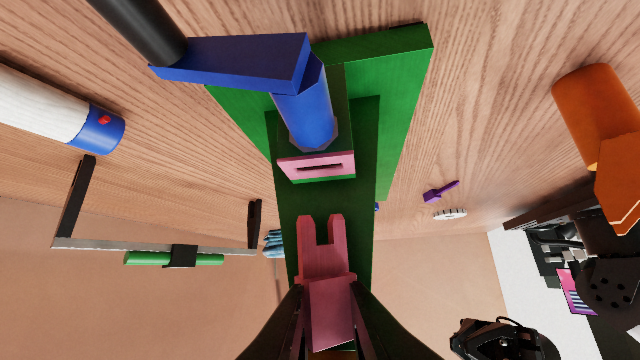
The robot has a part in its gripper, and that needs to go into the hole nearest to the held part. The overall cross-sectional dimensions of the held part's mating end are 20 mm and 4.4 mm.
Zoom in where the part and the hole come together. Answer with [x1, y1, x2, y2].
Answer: [120, 40, 440, 360]
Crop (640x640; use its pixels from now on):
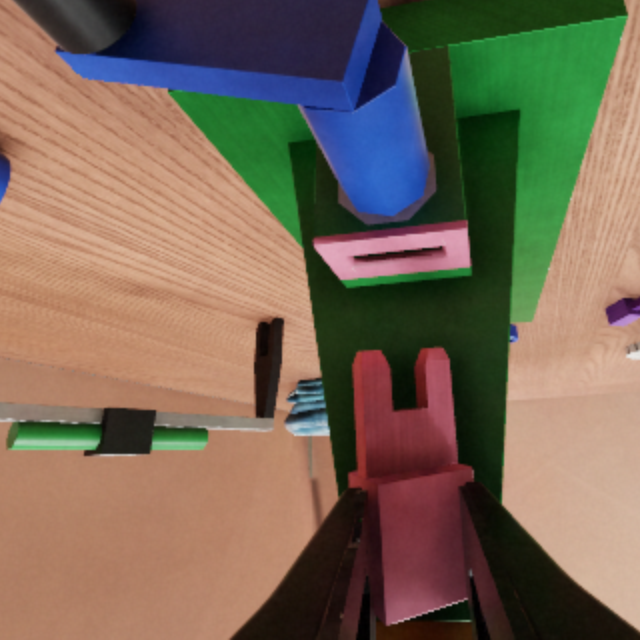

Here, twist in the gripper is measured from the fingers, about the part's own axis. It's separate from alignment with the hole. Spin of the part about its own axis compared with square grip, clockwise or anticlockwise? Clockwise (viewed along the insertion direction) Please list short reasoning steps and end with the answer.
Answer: Across its leading end, its midline runs from (357, 351) to (442, 347)
Square in the fingers, that would run from (353, 352) to (449, 346)
So it's rolled about 28° clockwise
Answer: clockwise

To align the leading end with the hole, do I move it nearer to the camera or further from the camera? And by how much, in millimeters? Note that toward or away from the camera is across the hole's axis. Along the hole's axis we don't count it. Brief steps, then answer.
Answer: Leading end at (401, 349), hole at (396, 257)
Gap along the axis ≈ 21.1 mm
Pushed straight in, it lands at (397, 254)
Its miss has a component of 3.2 px nearer to the camera
Scale that way ≈ 1.86 px/mm
Offset = 3.2 / 1.86 = 1.7 mm
Answer: 1.7 mm further

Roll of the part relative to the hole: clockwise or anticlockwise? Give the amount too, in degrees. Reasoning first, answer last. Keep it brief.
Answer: Across its leading end, its midline runs from (357, 351) to (442, 347)
Matched to the hole, that would run from (355, 352) to (449, 345)
So it's rolled about 36° clockwise
Answer: 36° clockwise

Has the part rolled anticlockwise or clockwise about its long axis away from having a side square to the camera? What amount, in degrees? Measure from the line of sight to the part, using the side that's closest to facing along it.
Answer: 28° clockwise

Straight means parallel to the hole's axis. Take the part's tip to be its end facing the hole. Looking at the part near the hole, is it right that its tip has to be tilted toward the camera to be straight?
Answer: No

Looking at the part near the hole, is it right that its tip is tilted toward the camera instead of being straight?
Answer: Yes

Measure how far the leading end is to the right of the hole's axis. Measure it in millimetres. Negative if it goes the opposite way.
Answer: 0.2

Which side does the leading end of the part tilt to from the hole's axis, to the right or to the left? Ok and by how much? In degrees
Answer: 1° left

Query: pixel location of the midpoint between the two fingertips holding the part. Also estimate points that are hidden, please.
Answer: (415, 512)

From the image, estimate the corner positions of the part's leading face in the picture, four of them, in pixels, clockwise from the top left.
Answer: (353, 351), (361, 350), (446, 347), (437, 348)

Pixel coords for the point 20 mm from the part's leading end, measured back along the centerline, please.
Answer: (408, 453)

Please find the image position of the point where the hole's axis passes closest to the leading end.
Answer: (400, 351)
